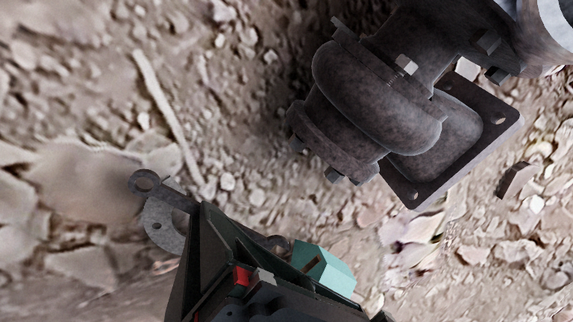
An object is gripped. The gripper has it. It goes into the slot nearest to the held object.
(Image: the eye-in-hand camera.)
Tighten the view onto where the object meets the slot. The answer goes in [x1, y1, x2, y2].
[230, 180, 370, 320]
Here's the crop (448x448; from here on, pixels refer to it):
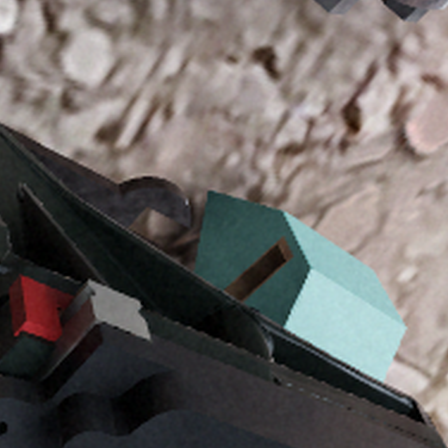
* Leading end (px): (174, 236)
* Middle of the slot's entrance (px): (247, 282)
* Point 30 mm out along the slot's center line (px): (172, 238)
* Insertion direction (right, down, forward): [0.67, 0.55, 0.51]
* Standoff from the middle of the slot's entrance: 34.4 mm
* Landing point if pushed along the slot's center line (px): (262, 288)
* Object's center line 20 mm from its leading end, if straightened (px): (117, 202)
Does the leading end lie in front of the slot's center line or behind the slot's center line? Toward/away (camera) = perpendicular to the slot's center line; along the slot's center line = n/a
In front
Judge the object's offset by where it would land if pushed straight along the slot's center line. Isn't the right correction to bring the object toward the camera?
No
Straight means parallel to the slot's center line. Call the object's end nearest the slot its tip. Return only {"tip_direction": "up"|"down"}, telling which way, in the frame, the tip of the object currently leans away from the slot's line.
{"tip_direction": "up"}
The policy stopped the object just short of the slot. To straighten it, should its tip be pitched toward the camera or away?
Its tip should be pitched away from the camera.
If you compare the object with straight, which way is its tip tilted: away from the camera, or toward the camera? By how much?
Toward the camera, 6.4 degrees
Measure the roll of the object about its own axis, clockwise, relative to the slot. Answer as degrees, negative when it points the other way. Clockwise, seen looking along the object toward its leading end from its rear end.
0.7
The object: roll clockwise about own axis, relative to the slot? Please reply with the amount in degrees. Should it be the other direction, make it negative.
0.7
